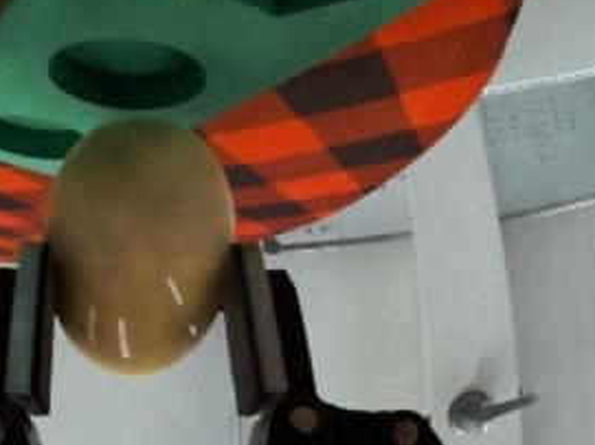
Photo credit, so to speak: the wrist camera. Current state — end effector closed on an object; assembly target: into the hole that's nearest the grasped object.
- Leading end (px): (147, 114)
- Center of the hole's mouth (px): (126, 78)
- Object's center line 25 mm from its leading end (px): (140, 217)
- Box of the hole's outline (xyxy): [47, 38, 207, 110]
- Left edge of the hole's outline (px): (47, 71)
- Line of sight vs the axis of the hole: 64°
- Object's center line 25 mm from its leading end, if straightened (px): (141, 214)
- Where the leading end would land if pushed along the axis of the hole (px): (149, 79)

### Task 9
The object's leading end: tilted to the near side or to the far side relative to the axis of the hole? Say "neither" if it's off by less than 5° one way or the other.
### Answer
Near side

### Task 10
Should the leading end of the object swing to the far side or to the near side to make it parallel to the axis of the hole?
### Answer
Far side
